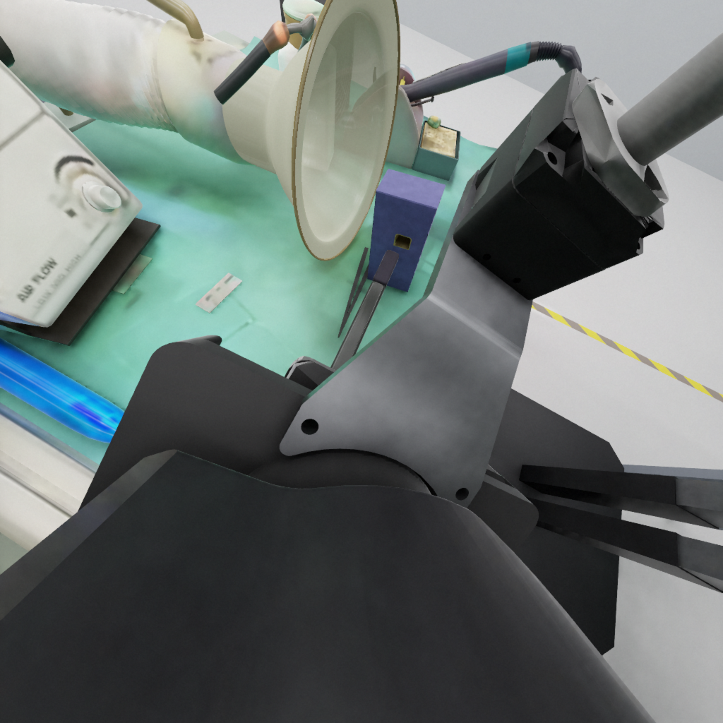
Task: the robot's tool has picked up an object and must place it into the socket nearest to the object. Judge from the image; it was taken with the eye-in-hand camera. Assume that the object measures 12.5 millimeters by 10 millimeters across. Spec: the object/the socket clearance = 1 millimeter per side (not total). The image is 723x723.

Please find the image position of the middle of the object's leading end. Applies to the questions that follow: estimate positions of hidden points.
(392, 254)
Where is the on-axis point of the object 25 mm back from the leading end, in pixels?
(383, 274)
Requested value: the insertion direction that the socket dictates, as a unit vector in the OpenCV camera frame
[0.35, -0.86, 0.37]
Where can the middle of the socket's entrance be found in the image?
(402, 241)
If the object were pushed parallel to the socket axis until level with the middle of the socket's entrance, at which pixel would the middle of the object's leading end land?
(400, 237)
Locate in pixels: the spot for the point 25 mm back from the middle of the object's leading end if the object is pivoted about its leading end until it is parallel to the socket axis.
(383, 274)
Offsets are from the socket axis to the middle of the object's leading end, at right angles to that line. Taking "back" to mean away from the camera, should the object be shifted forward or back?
back
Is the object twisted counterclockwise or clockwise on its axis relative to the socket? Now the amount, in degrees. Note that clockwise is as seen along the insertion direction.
7° clockwise
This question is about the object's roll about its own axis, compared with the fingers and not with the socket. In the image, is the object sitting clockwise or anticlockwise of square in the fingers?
anticlockwise
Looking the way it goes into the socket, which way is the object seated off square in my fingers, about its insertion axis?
Counterclockwise
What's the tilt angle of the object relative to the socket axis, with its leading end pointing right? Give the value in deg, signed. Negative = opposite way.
1
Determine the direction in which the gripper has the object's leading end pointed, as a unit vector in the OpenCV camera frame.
[0.37, -0.85, 0.38]
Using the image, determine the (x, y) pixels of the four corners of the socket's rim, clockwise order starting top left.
(396, 234), (411, 238), (408, 249), (394, 244)
